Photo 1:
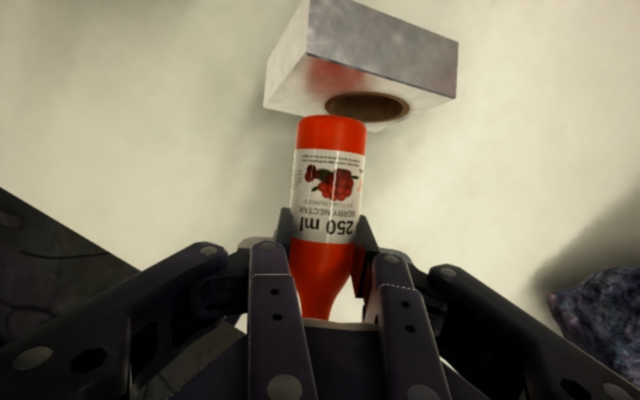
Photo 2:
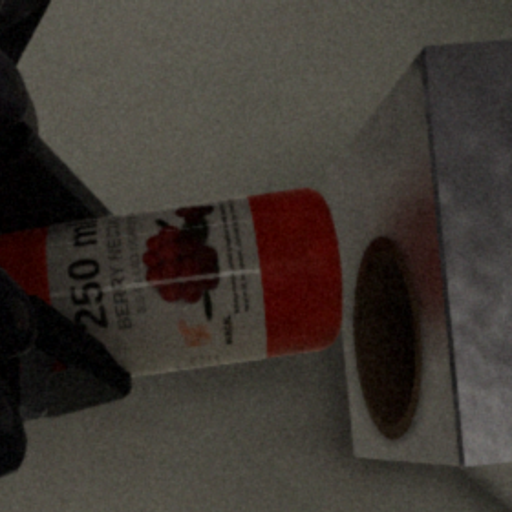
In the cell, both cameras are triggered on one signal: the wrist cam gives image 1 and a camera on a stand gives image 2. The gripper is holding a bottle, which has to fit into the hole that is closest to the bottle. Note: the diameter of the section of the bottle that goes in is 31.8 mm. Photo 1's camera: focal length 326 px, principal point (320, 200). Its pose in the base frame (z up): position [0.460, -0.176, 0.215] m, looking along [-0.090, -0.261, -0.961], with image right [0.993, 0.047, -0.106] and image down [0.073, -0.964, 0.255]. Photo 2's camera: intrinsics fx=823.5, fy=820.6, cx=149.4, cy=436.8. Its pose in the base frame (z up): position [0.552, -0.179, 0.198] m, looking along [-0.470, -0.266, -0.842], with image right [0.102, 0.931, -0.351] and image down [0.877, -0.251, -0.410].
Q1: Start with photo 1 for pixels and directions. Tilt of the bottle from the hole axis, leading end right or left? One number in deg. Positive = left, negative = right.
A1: -1

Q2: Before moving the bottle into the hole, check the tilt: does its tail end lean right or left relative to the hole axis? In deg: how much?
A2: left, 1°

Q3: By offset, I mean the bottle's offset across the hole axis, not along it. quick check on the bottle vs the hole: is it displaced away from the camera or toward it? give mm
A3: toward the camera, 4.3 mm

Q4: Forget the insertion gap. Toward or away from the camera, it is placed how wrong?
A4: Too much toward the camera

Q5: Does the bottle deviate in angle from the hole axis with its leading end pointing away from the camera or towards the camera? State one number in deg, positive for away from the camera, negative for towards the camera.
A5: -6

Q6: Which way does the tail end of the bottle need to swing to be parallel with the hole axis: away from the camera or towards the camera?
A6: towards

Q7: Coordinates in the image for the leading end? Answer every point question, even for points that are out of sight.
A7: (332, 121)

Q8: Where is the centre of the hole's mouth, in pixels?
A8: (366, 109)

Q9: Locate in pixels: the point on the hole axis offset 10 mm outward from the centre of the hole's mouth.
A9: (364, 129)

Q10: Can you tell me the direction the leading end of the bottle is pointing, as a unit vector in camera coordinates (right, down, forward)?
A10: [0.09, -1.00, -0.03]

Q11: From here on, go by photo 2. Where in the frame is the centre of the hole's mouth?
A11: (383, 339)

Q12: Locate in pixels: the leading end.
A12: (329, 267)

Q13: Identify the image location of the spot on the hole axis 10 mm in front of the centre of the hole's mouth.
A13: (332, 344)

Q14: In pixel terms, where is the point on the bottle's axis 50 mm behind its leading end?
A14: (79, 304)

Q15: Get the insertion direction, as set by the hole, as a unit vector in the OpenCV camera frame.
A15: [0.99, -0.10, 0.04]

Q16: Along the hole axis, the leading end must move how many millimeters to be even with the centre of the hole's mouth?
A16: 8.3 mm

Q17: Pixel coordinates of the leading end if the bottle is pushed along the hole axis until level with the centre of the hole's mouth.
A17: (371, 264)

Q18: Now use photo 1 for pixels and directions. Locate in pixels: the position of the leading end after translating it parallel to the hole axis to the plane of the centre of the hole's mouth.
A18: (334, 103)
